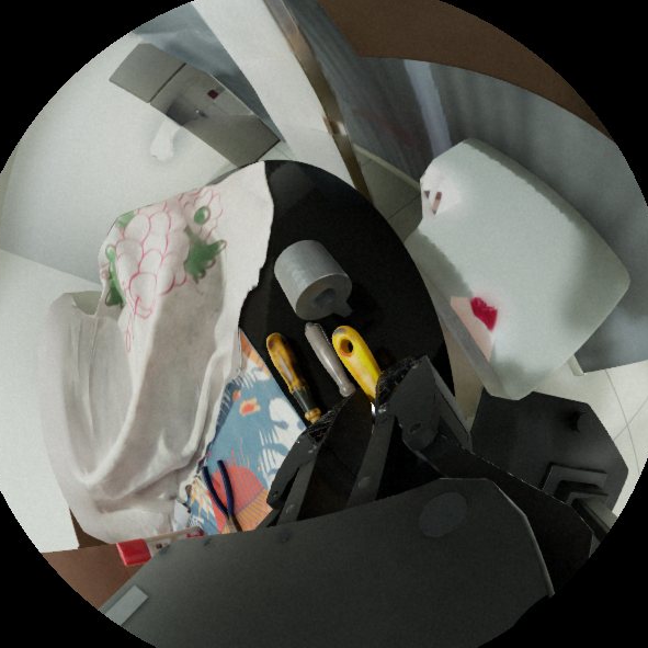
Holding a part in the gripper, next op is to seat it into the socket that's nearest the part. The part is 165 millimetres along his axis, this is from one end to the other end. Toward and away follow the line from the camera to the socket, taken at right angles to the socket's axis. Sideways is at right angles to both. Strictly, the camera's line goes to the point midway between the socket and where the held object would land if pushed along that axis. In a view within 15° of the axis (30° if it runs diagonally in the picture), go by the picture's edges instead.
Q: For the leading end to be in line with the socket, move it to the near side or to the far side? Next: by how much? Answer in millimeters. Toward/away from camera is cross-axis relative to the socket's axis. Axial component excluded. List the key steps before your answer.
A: Leading end at x=338, y=327, socket at x=324, y=298
Gap along the axis ≈ 25.5 mm
Pushed straight in, it lands at x=321, y=301
Its miss has a component of 0.3 px to the far side
Scale that way ≈ 0.77 px/mm
Offset = 0.3 / 0.77 = 0.4 mm
Answer: Near side, 0.4 mm
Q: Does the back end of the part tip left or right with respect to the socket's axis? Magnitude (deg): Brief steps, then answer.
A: Leading end at x=338, y=327
30 mm back along its center line: x=361, y=364
If it were straight, that would be at x=360, y=363
The difference has a component of 0.3 px right
At about 1.58 px/mm, that's 0.3 / 1.58 = 0.2 mm
Its back end leans asin(0.2 / 30) = 0° that way
Answer: 0°
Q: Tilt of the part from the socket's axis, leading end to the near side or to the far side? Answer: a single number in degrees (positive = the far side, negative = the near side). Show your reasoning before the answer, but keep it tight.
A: If it were straight, the part would be seen about 63° from end-on
It's seen about 68° from end-on
Its back end leans 68 - 63 = 5° to the far side, so its leading end points to the near side
Answer: -5
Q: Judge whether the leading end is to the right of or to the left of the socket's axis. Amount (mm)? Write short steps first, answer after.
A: Leading end at x=338, y=327, socket at x=324, y=298
Gap along the axis ≈ 25.5 mm
Pushed straight in, it lands at x=321, y=301
Its miss has a component of 4.5 px left
Scale that way ≈ 1.37 px/mm
Offset = 4.5 / 1.37 = 3.3 mm
Answer: Left, 3.3 mm
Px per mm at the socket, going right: 1.4
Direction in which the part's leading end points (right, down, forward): [-0.47, -0.78, 0.41]
